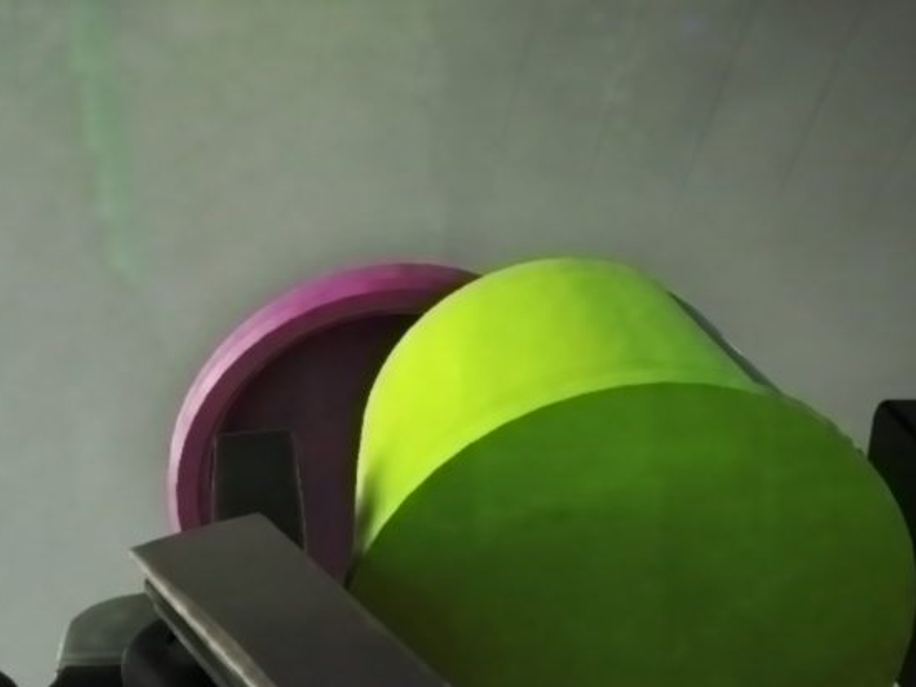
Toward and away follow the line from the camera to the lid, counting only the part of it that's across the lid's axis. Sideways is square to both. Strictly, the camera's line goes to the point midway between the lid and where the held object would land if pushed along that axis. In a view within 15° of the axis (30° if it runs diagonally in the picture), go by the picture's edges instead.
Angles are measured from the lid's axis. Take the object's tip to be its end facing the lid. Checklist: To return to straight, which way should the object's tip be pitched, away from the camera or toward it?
The tip should be pitched 2° toward the camera.

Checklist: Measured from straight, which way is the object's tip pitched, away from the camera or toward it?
The tip is pitched 2° away from the camera.

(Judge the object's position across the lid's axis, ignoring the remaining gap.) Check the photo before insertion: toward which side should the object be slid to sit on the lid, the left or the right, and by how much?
The left, 18 mm

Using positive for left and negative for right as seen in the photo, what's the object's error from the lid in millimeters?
-18 mm

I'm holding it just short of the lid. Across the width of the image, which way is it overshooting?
To the right.

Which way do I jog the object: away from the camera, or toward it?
away

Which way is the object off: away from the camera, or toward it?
toward
